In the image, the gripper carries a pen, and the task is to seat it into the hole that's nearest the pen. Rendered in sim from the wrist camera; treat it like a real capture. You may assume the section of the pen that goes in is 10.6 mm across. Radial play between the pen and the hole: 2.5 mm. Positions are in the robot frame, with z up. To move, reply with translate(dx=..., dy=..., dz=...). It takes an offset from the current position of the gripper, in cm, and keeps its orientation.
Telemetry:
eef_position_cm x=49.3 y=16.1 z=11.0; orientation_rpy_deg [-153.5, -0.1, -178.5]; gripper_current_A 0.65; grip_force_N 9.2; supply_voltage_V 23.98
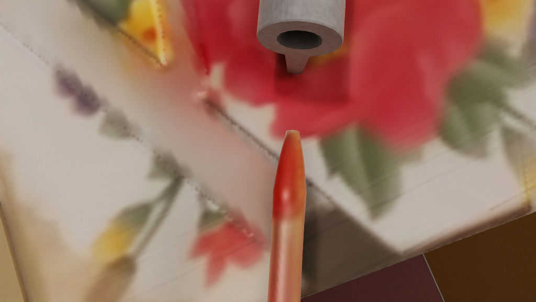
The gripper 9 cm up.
translate(dx=0.0, dy=0.0, dz=9.0)
